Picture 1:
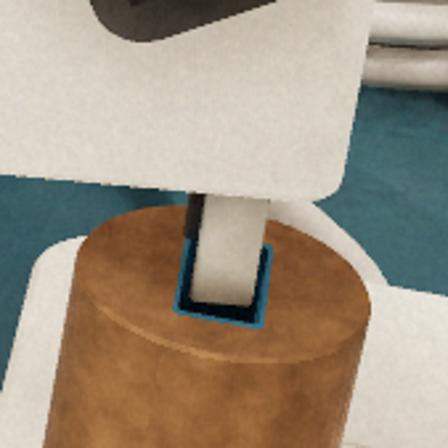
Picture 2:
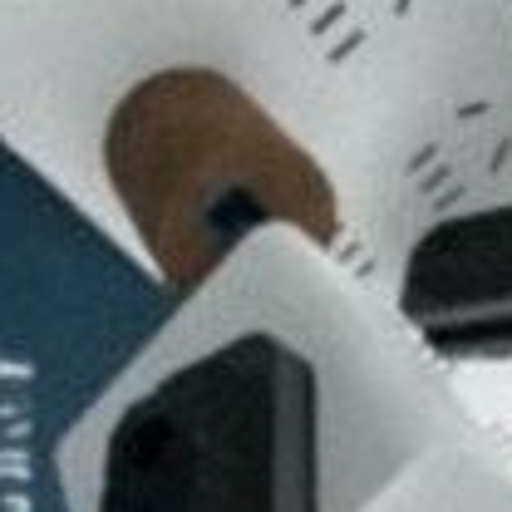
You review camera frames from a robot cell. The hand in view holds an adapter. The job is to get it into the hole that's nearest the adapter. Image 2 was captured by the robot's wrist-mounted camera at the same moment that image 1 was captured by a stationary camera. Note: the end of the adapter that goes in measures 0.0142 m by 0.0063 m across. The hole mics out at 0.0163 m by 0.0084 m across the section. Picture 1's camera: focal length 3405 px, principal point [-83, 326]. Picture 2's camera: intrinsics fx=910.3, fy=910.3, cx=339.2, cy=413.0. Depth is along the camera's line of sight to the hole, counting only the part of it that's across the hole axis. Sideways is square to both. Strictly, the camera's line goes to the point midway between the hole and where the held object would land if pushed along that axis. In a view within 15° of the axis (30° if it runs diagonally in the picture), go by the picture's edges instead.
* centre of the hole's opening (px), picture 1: [224, 278]
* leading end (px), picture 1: [216, 270]
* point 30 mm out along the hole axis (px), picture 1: [276, 18]
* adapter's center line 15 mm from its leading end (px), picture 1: [237, 141]
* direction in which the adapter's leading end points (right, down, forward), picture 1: [-0.10, 0.85, 0.52]
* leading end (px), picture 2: [257, 254]
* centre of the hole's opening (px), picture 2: [249, 235]
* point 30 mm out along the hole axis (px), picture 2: [322, 332]
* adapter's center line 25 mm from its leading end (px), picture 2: [314, 339]
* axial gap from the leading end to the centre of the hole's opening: 2 mm
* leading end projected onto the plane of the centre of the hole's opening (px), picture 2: [253, 248]
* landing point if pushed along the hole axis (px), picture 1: [212, 287]
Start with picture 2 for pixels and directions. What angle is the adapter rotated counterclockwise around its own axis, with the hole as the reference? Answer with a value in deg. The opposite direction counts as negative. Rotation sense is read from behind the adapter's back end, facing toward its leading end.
8
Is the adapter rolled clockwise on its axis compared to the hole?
no
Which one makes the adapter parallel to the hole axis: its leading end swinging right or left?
left
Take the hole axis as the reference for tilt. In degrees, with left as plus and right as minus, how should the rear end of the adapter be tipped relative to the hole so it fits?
-2°
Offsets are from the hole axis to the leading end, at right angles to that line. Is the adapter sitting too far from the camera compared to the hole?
Yes
